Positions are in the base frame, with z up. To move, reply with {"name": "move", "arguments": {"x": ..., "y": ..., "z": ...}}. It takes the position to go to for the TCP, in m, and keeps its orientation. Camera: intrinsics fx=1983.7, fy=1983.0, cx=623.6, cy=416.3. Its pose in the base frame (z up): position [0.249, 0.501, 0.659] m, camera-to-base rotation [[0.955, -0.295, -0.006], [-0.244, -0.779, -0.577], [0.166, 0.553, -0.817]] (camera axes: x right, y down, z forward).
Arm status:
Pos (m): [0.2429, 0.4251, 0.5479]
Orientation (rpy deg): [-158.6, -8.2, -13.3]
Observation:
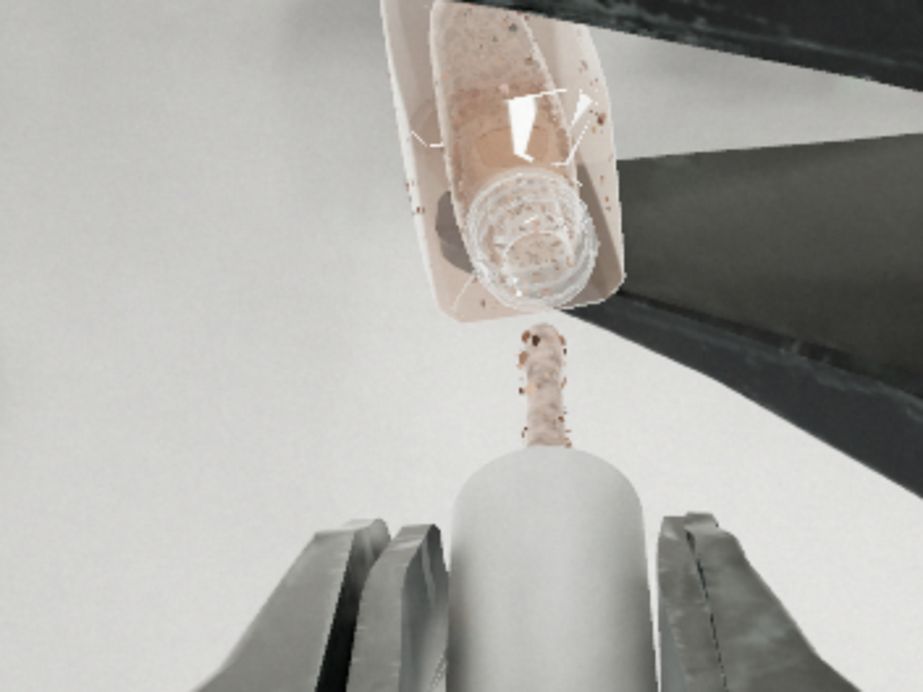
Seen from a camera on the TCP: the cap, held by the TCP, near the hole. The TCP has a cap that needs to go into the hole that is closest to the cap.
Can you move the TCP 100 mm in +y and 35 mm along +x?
{"name": "move", "arguments": {"x": 0.2779, "y": 0.5251, "z": 0.5479}}
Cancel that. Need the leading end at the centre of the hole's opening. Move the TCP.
{"name": "move", "arguments": {"x": 0.2442, "y": 0.4242, "z": 0.5341}}
